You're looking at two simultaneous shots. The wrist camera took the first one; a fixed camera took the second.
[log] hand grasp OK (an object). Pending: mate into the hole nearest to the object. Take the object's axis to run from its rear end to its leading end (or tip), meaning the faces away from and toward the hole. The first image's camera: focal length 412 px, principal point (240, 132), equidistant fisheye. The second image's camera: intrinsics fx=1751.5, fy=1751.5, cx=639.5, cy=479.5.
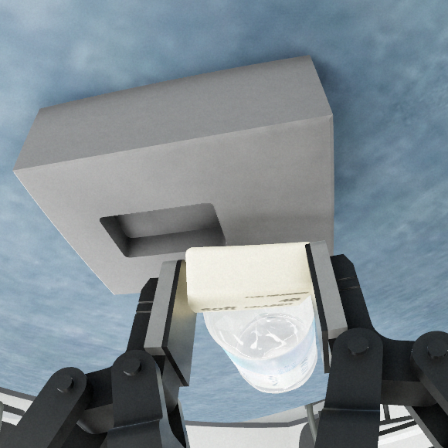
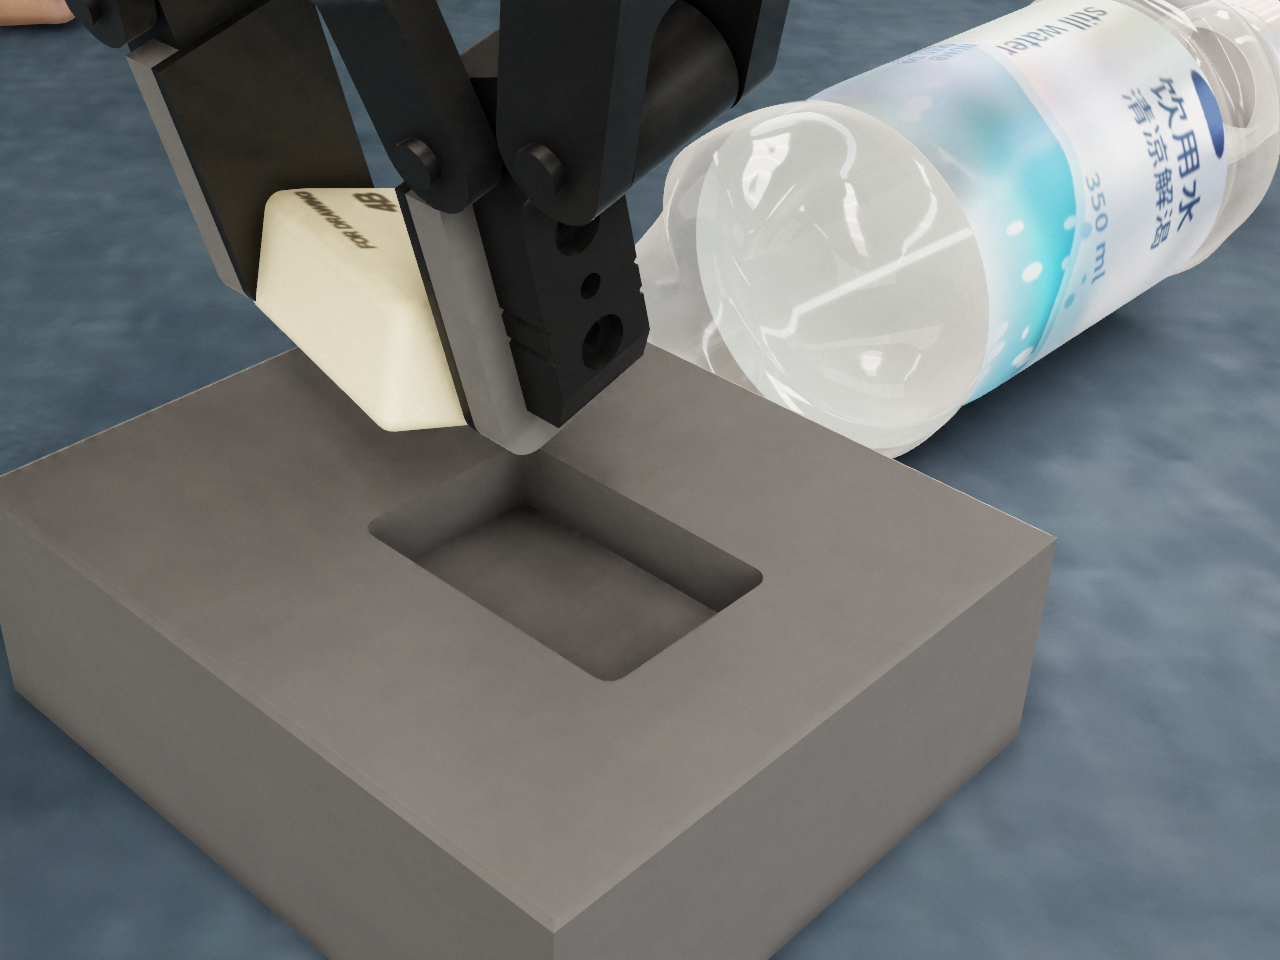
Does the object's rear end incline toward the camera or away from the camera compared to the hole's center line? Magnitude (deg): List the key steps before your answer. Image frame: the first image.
Leading end at (246, 257)
10 mm back along its center line: (249, 285)
If it were straight, that would be at (248, 283)
The difference has a component of 3.1 px away from the camera
At about 1.43 px/mm, that's 3.1 / 1.43 = 2.2 mm
Its rear end leans asin(2.2 / 10) = 13° that way, so its leading end points toward the camera
Final answer: 13° away
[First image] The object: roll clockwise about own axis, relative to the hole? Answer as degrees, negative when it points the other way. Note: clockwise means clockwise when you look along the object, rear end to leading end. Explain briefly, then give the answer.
Across its leading end, its midline runs from (186, 259) to (303, 253)
Matched to the hole, that would run from (188, 263) to (305, 248)
So it's rolled about 15° clockwise
Final answer: 15
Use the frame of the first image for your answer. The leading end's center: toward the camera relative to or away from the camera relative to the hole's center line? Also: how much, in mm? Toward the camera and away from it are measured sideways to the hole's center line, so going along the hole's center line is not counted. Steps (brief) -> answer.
The first image: leading end at (246, 257), hole at (164, 233)
The second image: leading end at (405, 360), hole at (562, 551)
Let g be the gap along the axis, d the offset away from the first image's camera, and s the offset to the right in the first image
s ≈ 28.2 mm
In the first image it looks 6.5 mm out along the axis: 0.82 g + 0.56 d - 0.06 s = 6.5
In the second image it looks -19.5 mm across the axis (right is positive): 0.85 d - 0.53 s = -19.5
Solving: g = 13.6 mm, d = -5.4 mm
Final answer: 5.4 mm toward
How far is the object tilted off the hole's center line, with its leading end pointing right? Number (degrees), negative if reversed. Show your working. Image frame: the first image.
Leading end at (246, 257)
10 mm back along its center line: (249, 285)
If it were straight, that would be at (248, 283)
The difference has a component of 1.1 px right
At about 3.1 px/mm, that's 1.1 / 3.1 = 0.4 mm
Its rear end leans asin(0.4 / 10) = 2° that way, so its leading end points left
Final answer: -2
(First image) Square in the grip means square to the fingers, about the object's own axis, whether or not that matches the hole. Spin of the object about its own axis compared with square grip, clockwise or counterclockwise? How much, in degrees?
15° clockwise
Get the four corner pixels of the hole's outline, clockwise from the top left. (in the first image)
(97, 217), (212, 201), (228, 245), (126, 258)
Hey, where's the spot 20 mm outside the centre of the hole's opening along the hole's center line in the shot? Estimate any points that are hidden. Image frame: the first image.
(162, 281)
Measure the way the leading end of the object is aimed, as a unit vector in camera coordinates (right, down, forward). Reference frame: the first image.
[-0.09, -0.81, 0.59]
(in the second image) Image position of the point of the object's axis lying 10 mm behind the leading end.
(416, 285)
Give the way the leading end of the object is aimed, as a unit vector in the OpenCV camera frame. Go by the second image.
[-0.19, 0.89, 0.42]
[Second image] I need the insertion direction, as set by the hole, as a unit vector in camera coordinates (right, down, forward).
[-0.03, 0.83, 0.56]
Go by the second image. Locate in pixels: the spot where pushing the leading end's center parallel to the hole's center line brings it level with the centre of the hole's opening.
(410, 453)
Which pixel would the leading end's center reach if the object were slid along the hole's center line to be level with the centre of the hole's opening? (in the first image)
(243, 224)
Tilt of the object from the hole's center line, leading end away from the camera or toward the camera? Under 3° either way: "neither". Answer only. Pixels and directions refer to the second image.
toward
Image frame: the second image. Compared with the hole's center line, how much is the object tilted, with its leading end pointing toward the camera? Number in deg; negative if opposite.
8
